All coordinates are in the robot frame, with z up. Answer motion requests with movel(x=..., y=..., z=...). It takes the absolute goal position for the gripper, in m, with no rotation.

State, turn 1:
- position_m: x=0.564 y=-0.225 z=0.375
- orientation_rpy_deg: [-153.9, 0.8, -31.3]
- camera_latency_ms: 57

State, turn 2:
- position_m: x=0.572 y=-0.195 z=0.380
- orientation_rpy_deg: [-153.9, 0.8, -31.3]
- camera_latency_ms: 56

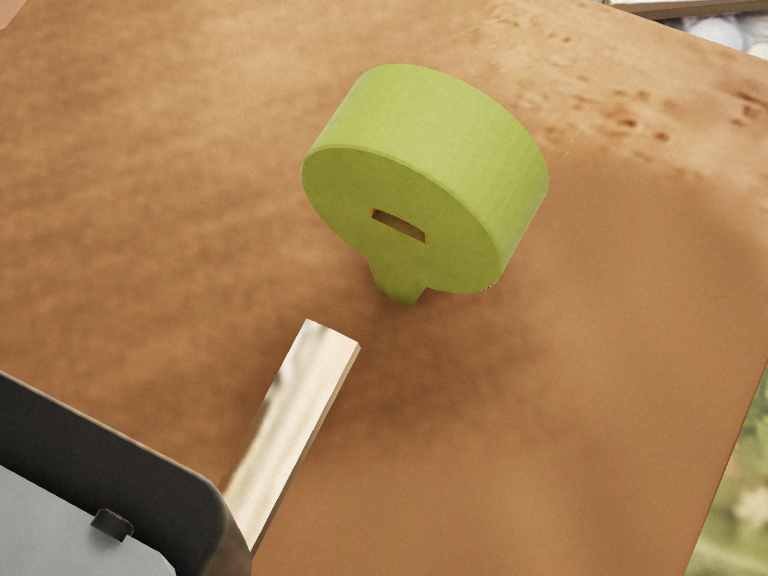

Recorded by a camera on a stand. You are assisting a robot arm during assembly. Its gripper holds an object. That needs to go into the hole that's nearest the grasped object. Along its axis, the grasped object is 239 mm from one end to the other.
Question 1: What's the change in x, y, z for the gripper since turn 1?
x=0.008 y=0.030 z=0.005
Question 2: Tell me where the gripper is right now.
x=0.572 y=-0.195 z=0.380
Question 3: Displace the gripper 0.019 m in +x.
movel(x=0.591, y=-0.195, z=0.380)
